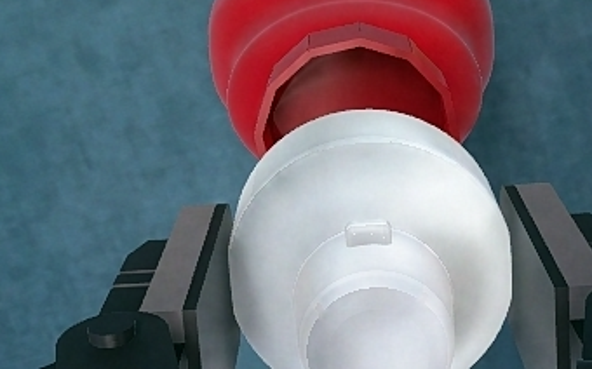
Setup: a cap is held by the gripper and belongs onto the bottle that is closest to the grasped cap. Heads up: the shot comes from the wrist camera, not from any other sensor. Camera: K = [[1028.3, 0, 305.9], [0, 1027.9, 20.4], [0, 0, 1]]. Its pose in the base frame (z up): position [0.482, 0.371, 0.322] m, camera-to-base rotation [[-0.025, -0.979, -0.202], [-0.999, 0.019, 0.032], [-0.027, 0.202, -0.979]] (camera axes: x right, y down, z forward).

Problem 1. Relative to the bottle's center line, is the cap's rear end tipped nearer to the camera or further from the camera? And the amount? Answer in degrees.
0°
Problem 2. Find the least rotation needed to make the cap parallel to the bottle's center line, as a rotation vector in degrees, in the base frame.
[0, 0, 0]
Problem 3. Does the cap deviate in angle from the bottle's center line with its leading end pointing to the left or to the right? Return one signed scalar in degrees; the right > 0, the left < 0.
0
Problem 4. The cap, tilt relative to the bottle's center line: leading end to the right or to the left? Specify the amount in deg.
0°
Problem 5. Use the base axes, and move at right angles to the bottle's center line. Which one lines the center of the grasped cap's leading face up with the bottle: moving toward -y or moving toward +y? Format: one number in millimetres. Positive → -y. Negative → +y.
-0.9
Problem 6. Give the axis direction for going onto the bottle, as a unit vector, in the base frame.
[0.00, 0.00, -1.00]
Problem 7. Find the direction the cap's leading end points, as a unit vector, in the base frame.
[0.00, 0.01, -1.00]
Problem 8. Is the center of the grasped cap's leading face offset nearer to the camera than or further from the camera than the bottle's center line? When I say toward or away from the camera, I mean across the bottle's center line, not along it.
Further
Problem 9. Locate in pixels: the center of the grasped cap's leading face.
(366, 234)
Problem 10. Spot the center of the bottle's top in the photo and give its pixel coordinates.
(357, 139)
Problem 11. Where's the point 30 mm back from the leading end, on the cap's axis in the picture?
(375, 330)
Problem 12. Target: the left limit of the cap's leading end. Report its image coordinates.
(235, 243)
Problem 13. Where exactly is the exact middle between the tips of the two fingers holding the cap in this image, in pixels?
(370, 270)
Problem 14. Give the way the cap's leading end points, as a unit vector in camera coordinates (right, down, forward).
[0.02, -0.21, 0.98]
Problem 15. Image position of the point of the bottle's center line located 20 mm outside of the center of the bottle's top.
(360, 179)
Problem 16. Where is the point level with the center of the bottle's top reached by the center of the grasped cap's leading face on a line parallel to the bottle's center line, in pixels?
(363, 191)
